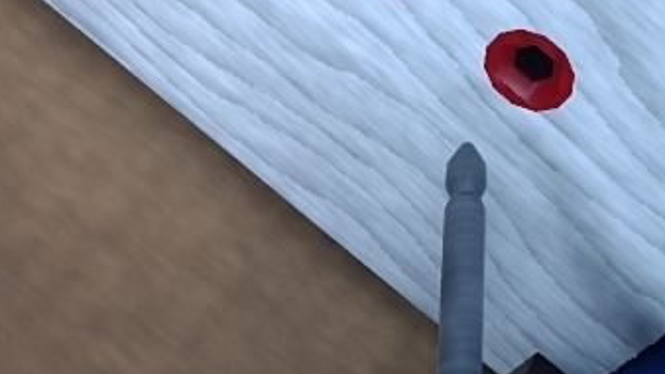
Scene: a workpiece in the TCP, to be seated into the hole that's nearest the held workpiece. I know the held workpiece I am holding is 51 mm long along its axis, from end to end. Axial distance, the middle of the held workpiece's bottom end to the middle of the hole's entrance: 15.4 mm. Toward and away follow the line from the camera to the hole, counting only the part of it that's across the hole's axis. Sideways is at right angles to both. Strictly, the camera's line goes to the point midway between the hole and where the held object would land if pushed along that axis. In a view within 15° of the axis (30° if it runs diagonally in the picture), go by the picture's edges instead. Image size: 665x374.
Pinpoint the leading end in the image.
(467, 146)

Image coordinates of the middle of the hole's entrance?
(529, 71)

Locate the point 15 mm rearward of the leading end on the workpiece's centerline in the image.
(463, 272)

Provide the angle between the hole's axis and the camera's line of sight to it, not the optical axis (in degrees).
40

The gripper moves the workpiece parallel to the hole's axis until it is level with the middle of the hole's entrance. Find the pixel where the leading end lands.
(523, 63)

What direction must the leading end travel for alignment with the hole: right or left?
right

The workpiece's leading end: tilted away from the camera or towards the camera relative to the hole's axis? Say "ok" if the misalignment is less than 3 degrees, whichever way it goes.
ok

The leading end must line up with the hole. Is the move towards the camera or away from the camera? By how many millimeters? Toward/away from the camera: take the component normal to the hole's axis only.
0 mm

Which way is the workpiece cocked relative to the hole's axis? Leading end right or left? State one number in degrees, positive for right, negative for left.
-24

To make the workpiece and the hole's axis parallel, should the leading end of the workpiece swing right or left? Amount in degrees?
24 degrees right
